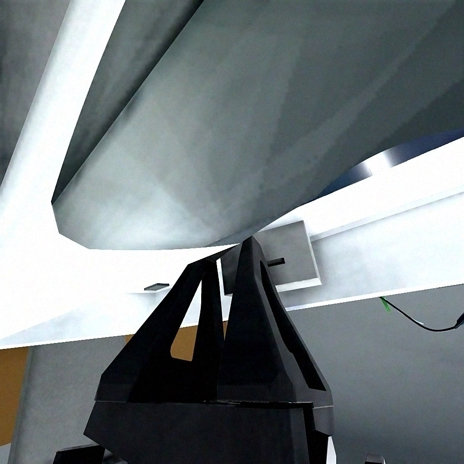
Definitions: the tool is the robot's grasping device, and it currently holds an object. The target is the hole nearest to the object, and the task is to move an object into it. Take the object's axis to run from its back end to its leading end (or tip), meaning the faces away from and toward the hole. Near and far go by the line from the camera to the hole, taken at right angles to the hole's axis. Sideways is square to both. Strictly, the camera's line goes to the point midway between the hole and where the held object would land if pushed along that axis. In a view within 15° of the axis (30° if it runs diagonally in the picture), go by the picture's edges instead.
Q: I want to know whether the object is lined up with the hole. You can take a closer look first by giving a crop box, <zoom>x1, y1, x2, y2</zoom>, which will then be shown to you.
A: <zoom>180, 160, 330, 310</zoom>
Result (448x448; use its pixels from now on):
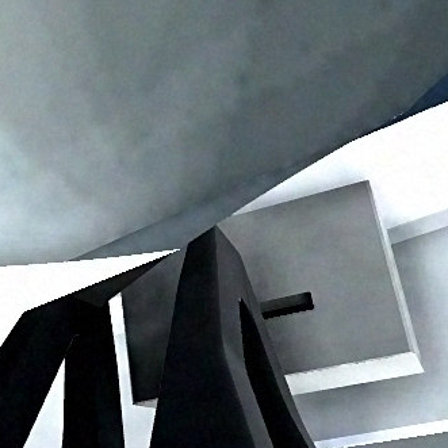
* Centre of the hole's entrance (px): (241, 315)
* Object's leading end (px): (151, 261)
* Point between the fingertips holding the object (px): (147, 253)
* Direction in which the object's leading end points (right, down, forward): [0.45, 0.32, 0.84]
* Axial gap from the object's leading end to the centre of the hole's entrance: 11.4 mm
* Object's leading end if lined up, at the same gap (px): (223, 304)
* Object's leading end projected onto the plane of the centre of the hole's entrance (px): (172, 274)
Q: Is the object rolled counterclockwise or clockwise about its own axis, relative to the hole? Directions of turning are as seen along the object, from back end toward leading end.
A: Counterclockwise
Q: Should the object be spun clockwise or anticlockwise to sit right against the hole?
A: clockwise
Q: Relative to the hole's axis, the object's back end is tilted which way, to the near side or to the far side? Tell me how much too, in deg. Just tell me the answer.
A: Far side, 4°
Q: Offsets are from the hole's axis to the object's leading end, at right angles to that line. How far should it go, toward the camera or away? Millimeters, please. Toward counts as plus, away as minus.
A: +17.6 mm
